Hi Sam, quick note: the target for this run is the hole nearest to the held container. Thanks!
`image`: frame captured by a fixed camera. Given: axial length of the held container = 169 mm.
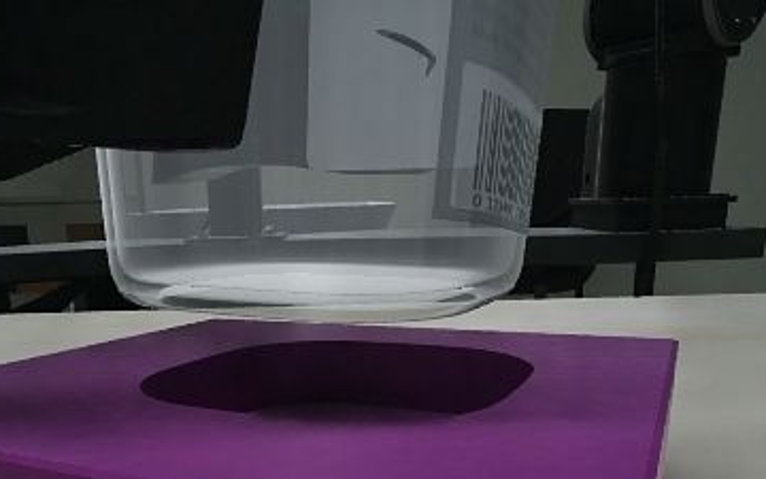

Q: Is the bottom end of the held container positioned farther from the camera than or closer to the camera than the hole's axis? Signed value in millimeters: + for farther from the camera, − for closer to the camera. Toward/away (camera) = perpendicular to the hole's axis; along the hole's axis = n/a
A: -2.9
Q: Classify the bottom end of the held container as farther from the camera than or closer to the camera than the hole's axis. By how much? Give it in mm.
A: 2.9 mm closer
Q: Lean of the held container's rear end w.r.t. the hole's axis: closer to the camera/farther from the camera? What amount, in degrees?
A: 1 degree closer
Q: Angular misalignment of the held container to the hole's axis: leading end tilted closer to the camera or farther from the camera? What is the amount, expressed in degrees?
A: 1 degree farther
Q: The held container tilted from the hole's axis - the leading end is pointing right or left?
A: left
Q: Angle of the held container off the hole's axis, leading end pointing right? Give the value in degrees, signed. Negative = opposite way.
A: -2
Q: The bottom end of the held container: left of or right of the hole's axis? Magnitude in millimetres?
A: 3.1 mm left
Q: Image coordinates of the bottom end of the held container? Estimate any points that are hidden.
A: [321, 297]
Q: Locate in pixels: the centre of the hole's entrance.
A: [341, 370]
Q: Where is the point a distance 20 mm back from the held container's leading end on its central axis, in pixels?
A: [323, 171]
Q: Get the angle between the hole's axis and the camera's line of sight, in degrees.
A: 78
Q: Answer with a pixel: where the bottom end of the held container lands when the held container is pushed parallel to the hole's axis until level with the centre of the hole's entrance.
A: [323, 374]
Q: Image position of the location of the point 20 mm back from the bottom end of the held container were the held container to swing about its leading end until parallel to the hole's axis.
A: [319, 171]
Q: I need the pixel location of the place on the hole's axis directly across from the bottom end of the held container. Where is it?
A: [340, 295]
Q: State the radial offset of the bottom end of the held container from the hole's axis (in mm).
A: 4.2
